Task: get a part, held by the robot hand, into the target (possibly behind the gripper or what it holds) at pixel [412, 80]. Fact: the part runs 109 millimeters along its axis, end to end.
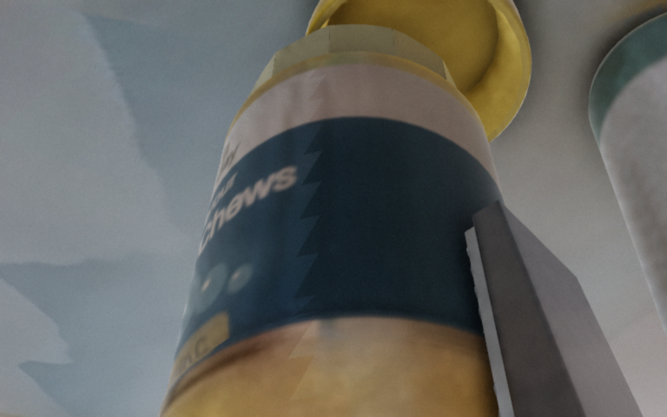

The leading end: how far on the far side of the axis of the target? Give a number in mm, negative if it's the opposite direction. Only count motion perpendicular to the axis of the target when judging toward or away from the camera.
3.7
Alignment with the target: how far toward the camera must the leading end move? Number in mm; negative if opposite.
3.7
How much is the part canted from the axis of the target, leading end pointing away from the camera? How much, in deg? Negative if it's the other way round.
1
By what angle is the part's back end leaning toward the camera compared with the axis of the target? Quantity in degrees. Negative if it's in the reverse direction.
1
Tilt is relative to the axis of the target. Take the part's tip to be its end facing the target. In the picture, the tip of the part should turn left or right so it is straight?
right
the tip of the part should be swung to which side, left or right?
right
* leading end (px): (354, 119)
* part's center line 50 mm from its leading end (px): (357, 260)
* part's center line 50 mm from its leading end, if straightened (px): (344, 262)
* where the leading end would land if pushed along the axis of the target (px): (356, 91)
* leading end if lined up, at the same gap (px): (414, 107)
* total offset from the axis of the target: 15.4 mm
